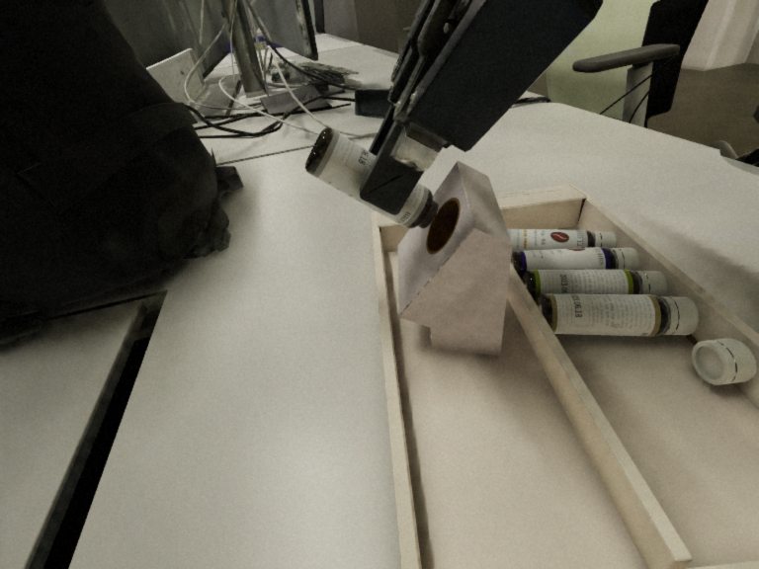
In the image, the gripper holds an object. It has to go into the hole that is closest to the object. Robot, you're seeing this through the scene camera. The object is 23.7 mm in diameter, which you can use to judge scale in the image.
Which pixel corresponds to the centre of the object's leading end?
(428, 215)
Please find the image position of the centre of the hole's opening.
(442, 226)
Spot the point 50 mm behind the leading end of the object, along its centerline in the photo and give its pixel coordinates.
(348, 168)
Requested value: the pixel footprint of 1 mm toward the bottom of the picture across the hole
1.9
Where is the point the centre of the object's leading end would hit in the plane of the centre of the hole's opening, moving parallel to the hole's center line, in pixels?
(439, 220)
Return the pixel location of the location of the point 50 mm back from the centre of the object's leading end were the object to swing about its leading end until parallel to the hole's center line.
(344, 177)
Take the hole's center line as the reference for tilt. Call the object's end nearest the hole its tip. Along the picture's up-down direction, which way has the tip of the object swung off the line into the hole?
Downward
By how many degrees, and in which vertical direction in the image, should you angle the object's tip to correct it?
6° up
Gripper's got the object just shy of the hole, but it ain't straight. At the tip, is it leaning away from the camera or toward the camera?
Away
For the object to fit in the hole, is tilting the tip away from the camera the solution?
No
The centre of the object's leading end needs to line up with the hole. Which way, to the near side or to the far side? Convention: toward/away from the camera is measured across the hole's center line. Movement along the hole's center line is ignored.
Near side
